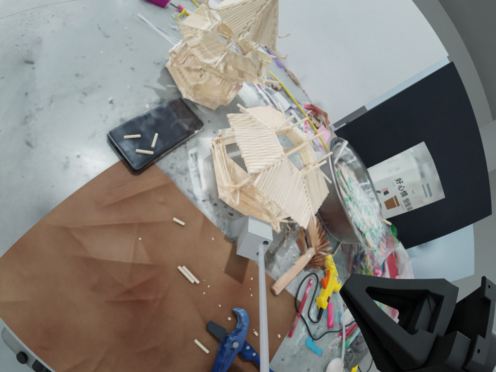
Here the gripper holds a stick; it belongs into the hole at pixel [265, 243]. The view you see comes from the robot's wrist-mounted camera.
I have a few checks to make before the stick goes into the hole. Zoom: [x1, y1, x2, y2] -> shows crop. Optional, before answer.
[220, 200, 320, 300]
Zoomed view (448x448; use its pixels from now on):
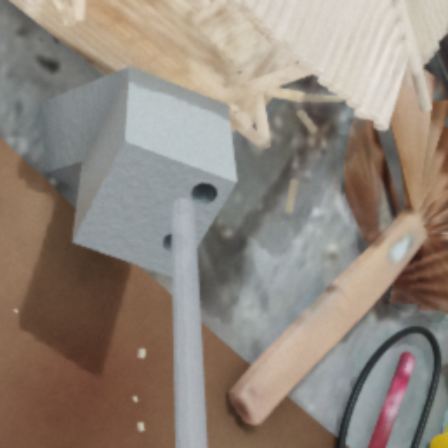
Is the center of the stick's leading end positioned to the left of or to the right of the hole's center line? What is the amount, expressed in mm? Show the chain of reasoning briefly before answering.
Leading end at [182, 206], hole at [204, 193]
Gap along the axis ≈ 1.7 mm
Pushed straight in, it lands at [182, 203]
Its miss has a component of 22.1 px to the left
Scale that way ≈ 3.35 px/mm
Offset = 22.1 / 3.35 = 6.6 mm
So: 6.6 mm left
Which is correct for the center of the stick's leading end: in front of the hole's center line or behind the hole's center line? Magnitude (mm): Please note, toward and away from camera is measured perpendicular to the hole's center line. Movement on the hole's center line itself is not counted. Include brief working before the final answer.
Leading end at [182, 206], hole at [204, 193]
Gap along the axis ≈ 1.7 mm
Pushed straight in, it lands at [182, 203]
Its miss has a component of 8.9 px away from the viewer
Scale that way ≈ 2.68 px/mm
Offset = 8.9 / 2.68 = 3.3 mm
So: 3.3 mm behind
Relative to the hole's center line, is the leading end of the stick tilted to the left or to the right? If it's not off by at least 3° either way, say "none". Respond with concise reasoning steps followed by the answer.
Leading end at [182, 206]
50 mm back along its center line: [187, 321]
If it were straight, that would be at [185, 320]
The difference has a component of 1.3 px to the right
At about 3.92 px/mm, that's 1.3 / 3.92 = 0.3 mm
Its rear end leans asin(0.3 / 50) = 0° that way
So: none
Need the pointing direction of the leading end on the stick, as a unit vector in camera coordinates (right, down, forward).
[0.03, -0.35, 0.94]
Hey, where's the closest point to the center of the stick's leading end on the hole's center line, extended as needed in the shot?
[204, 196]
